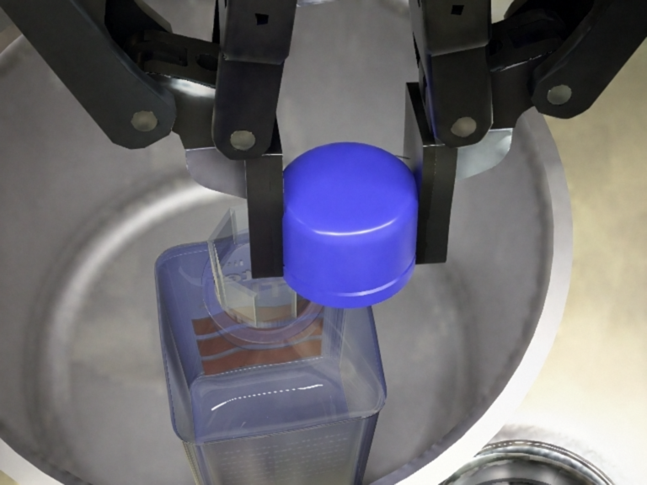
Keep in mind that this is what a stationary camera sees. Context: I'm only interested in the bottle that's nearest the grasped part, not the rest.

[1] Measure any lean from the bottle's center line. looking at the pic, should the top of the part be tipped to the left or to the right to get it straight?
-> right

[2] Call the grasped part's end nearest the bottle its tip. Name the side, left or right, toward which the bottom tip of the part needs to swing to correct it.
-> left

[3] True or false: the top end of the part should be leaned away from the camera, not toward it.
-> False

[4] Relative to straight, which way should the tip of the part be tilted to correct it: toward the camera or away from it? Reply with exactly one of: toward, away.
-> away

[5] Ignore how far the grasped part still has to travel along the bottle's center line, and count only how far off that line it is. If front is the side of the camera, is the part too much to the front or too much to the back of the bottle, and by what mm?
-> Too much to the front, 5 mm.

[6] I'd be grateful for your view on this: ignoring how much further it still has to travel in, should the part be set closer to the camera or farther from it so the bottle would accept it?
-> farther
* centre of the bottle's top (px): (262, 246)
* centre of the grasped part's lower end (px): (346, 255)
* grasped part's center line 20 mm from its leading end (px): (347, 191)
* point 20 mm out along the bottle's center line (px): (260, 208)
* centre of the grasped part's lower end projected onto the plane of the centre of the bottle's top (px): (345, 269)
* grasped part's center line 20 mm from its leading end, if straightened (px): (350, 215)
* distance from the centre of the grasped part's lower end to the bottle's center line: 20 mm
